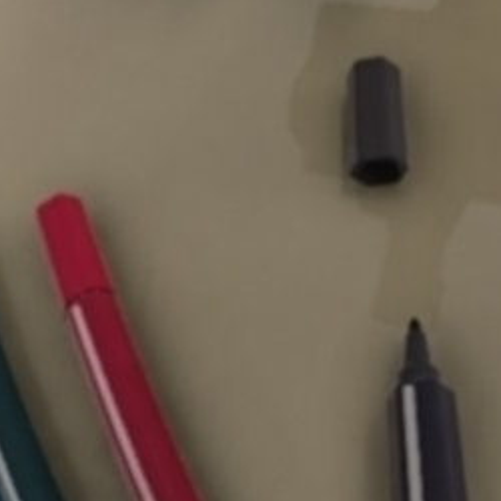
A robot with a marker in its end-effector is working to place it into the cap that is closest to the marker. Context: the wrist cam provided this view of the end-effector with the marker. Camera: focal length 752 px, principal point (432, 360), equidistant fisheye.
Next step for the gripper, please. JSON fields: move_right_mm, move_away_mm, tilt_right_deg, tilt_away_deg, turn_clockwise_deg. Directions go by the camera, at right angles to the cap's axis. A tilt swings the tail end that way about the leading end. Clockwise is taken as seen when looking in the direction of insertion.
{"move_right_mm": -4.2, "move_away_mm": 0.5, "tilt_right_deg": 0, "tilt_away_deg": 20, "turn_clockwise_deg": 0}
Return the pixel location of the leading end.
(413, 317)
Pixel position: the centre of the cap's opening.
(379, 172)
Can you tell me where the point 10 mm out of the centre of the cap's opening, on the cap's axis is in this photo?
(382, 216)
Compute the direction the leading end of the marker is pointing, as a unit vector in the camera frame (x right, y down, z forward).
[-0.08, -0.75, 0.66]
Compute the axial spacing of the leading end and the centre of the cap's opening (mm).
31.0
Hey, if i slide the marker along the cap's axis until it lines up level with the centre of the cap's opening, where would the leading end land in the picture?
(401, 169)
